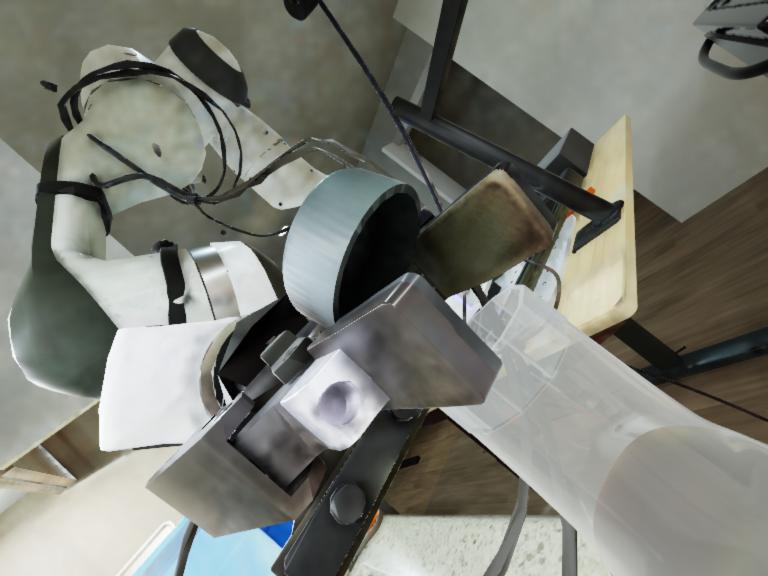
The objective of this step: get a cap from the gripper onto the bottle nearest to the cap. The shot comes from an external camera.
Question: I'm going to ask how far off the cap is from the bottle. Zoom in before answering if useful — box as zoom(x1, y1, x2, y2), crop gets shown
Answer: zoom(250, 120, 610, 480)
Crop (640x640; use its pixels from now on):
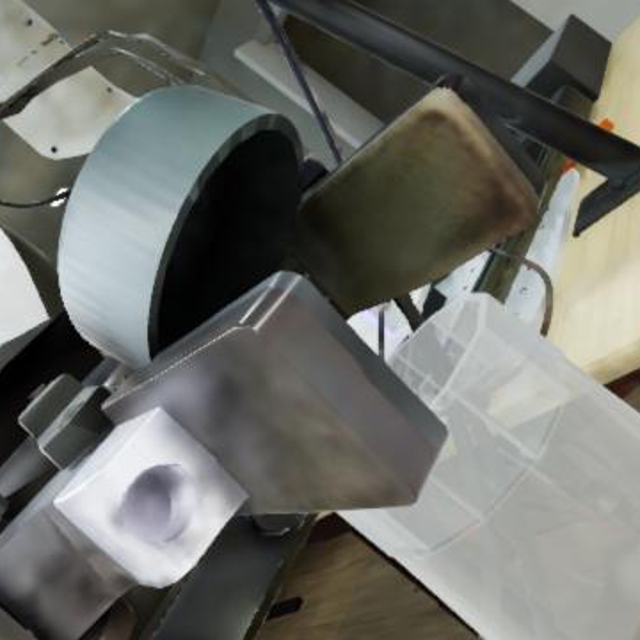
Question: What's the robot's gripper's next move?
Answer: Tilt the cap's rear end 14.1° up in the image and 16.6° towards the camera, pivoting on its leading end. Then push it straight on.
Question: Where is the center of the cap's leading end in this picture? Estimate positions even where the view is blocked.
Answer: (238, 260)
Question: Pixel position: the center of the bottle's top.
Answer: (394, 390)
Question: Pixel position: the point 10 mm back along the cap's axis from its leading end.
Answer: (181, 235)
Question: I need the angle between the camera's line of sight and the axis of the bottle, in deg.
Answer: 76.5
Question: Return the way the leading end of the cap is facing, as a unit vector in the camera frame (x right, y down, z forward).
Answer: [0.85, 0.39, -0.36]
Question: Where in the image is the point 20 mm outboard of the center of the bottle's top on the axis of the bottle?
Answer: (281, 300)
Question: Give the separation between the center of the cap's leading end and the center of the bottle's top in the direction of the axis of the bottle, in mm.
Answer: 28.3
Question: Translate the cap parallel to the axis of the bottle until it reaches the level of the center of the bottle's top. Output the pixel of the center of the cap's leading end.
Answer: (397, 386)
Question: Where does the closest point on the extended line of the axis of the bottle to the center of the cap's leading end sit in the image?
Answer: (235, 263)
